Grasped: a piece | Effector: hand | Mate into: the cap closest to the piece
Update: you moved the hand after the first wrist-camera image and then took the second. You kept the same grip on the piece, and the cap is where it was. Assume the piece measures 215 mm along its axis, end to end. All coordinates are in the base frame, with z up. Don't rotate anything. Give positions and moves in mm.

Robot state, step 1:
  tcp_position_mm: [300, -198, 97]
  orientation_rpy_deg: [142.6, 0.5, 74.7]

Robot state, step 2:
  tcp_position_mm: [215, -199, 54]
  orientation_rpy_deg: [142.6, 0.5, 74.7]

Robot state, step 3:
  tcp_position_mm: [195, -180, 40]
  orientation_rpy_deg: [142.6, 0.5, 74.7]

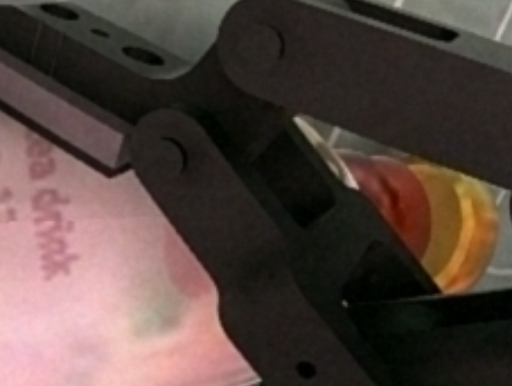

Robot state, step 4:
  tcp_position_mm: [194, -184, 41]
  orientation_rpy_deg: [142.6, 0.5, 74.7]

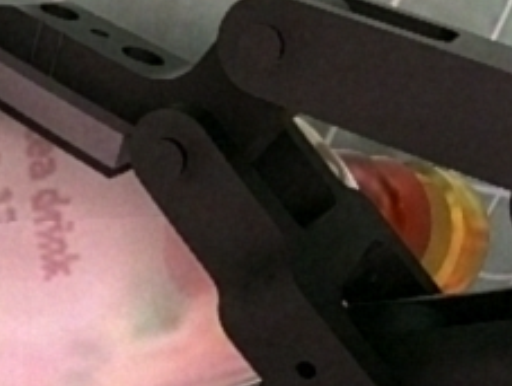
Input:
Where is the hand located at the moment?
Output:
[194, -184, 41]

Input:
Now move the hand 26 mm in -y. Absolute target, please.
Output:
[194, -210, 41]

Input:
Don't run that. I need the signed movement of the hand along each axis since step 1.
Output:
[-106, 14, -56]

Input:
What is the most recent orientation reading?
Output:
[142.6, 0.5, 74.7]
